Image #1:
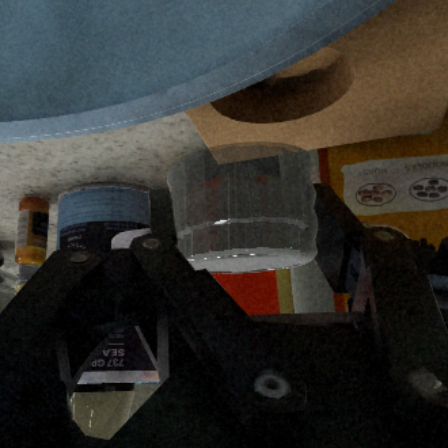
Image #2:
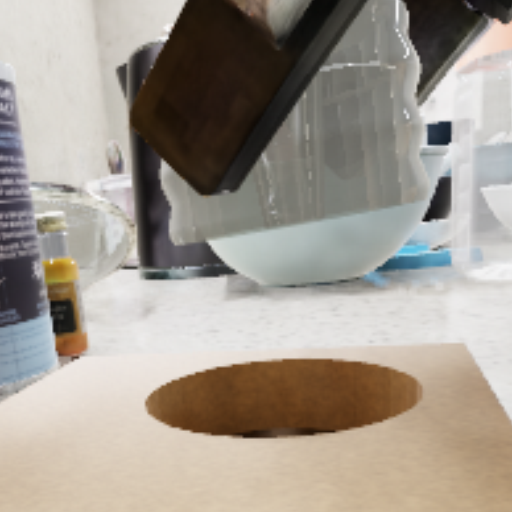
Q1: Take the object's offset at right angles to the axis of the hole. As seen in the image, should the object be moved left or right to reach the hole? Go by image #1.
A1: Right

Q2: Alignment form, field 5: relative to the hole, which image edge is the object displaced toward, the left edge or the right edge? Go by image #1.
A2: Left edge

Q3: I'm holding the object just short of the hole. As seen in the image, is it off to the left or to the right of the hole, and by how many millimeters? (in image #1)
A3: To the left, 17 mm

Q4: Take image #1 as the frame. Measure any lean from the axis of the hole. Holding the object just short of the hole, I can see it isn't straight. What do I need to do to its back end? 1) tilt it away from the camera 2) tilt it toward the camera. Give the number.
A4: 2

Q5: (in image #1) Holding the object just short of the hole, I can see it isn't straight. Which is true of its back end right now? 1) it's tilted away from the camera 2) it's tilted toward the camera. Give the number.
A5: 1
